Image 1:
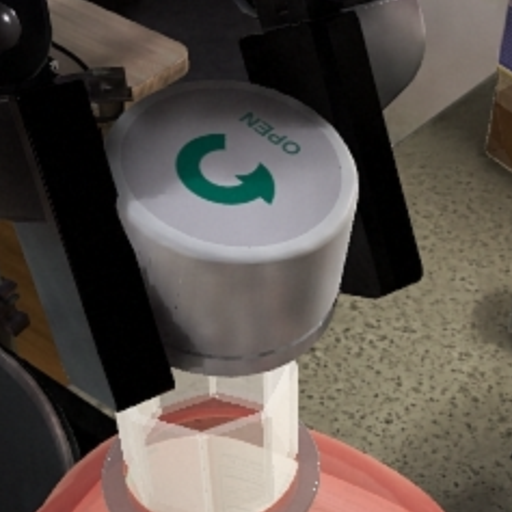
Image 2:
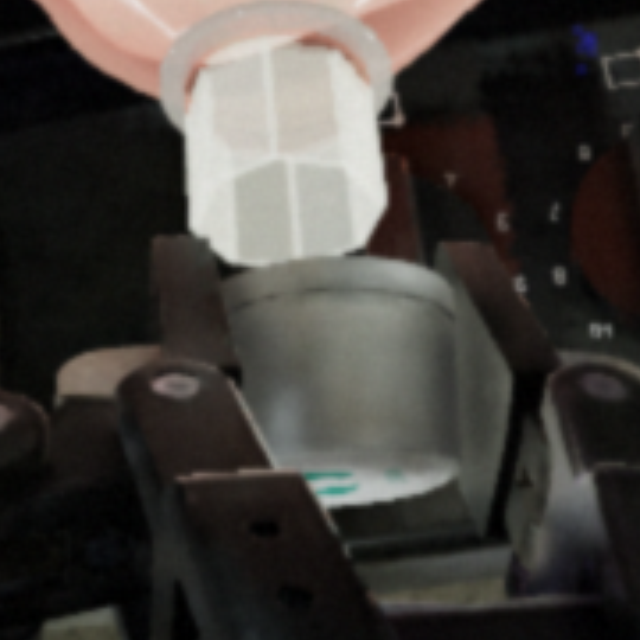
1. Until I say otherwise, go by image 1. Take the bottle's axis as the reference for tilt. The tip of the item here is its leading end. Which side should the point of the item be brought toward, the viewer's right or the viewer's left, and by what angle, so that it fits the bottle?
The viewer's right, 5°
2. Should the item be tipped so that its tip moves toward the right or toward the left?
Its tip should move toward the right.
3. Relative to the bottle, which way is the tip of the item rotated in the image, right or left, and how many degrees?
Left, 5 degrees
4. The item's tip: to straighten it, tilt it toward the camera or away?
Toward, by 10°.
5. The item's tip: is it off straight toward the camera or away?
Away, by 10°.
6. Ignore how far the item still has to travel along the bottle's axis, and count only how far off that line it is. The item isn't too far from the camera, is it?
Yes, it is.
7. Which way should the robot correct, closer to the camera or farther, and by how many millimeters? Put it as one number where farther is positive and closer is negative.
-2.9 mm
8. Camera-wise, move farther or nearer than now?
Nearer
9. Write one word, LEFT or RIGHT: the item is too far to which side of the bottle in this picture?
RIGHT
